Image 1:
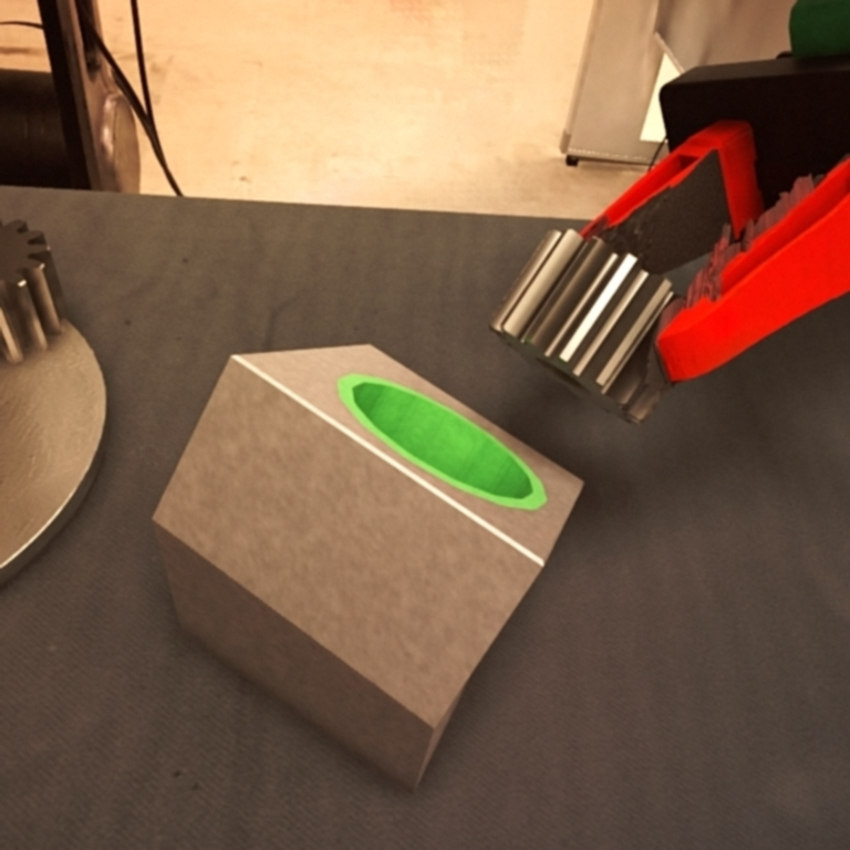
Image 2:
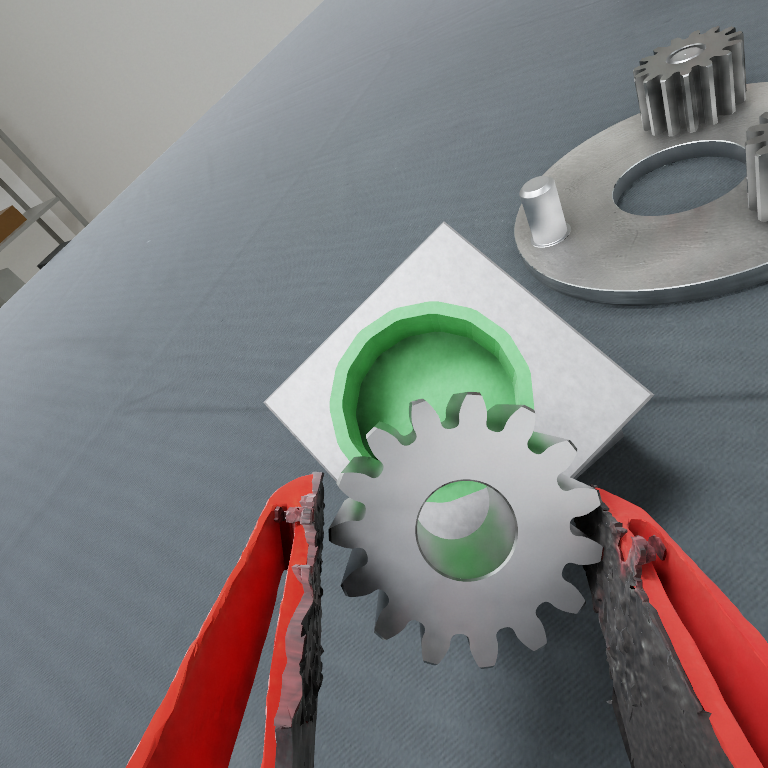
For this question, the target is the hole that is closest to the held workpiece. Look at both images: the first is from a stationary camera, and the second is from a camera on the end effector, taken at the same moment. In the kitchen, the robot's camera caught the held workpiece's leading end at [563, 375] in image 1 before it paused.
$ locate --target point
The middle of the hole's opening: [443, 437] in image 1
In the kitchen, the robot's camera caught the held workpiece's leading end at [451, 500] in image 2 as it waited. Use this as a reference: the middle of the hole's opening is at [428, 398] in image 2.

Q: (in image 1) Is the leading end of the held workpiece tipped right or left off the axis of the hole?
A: Left
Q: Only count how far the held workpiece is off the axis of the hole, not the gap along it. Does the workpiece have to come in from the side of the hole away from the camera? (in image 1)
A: Yes
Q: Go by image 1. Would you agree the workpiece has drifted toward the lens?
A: No
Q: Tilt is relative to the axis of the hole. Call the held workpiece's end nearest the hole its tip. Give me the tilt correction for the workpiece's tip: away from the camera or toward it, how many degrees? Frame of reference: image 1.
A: Away from the camera, 13°
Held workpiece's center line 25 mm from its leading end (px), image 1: [624, 285]
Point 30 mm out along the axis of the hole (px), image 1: [516, 314]
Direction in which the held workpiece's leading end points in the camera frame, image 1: [-0.56, 0.83, 0.04]
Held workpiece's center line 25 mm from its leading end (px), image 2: [465, 529]
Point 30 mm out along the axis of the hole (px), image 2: [412, 370]
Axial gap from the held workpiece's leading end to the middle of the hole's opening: 21.6 mm
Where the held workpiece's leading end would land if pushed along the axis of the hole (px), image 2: [457, 501]
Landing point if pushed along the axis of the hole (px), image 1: [514, 453]
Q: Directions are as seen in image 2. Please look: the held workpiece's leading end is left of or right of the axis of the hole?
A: Right
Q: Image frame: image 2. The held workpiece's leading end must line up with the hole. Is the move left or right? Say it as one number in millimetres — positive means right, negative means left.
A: -6.3
